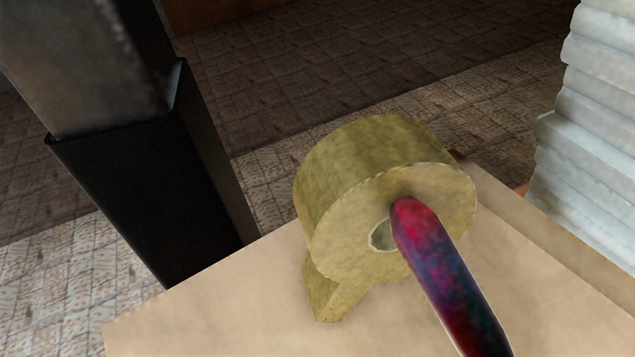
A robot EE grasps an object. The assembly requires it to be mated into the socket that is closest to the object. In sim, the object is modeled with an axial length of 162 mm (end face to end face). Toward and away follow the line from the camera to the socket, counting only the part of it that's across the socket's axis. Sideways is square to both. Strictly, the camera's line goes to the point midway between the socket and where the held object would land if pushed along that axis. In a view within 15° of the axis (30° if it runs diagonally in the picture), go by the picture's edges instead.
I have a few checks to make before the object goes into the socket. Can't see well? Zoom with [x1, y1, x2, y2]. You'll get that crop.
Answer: [260, 70, 530, 340]
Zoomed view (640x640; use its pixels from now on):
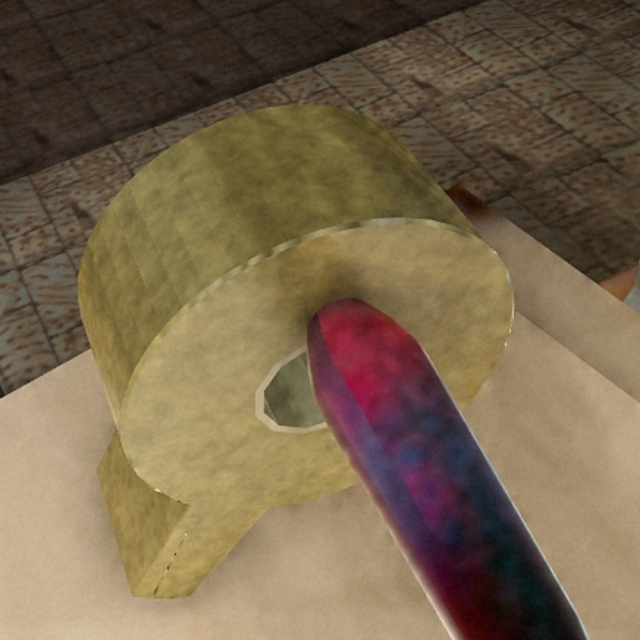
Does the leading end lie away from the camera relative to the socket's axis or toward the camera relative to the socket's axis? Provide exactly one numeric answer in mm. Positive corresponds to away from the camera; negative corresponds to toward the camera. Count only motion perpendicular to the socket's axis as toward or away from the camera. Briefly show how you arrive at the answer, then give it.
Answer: Leading end at [337, 321], socket at [323, 385]
Gap along the axis ≈ 1.1 mm
Pushed straight in, it lands at [334, 316]
Its miss has a component of 54.6 px toward the camera
Scale that way ≈ 3.92 px/mm
Offset = 54.6 / 3.92 = 13.9 mm
Answer: -13.9
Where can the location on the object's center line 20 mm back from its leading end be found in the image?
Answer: [400, 429]
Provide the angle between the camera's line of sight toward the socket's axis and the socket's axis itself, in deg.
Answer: 56
